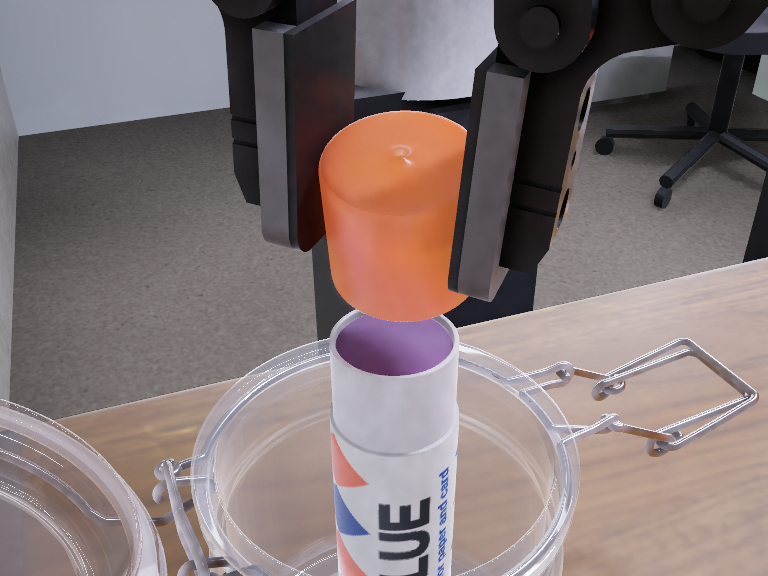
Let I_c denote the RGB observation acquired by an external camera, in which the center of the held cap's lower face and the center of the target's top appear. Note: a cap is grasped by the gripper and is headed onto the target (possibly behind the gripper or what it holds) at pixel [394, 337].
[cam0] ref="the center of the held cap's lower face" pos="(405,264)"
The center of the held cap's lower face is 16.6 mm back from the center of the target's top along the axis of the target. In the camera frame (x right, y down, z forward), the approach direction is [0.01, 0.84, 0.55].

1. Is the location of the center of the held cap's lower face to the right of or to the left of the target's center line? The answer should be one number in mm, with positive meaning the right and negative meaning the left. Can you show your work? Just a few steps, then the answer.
Leading end at (405,264), target at (394,337)
Gap along the axis ≈ 16.6 mm
Pushed straight on, it lands at (405,338)
Its miss has a component of 10.8 px to the right
Scale that way ≈ 5.2 px/mm
Offset = 10.8 / 5.2 = 2.1 mm
Answer: 2.1
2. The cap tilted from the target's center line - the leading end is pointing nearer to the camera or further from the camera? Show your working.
If it were straight, the cap would be seen about 59° from end-on
It's seen about 43° from end-on
Its upper end leans 59 - 43 = 16° nearer to the camera, so its leading end points further from the camera
Answer: Further
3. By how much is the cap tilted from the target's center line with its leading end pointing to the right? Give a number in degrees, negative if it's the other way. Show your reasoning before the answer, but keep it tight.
Leading end at (405,264)
20 mm back along its center line: (402,180)
If it were straight, that would be at (406,163)
The difference has a component of 4.4 px to the left
At about 6.03 px/mm, that's 4.4 / 6.03 = 0.7 mm
Its upper end leans asin(0.7 / 20) = 2° that way, so its leading end points to the right
Answer: 2
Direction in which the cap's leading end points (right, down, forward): [0.05, 0.66, 0.75]
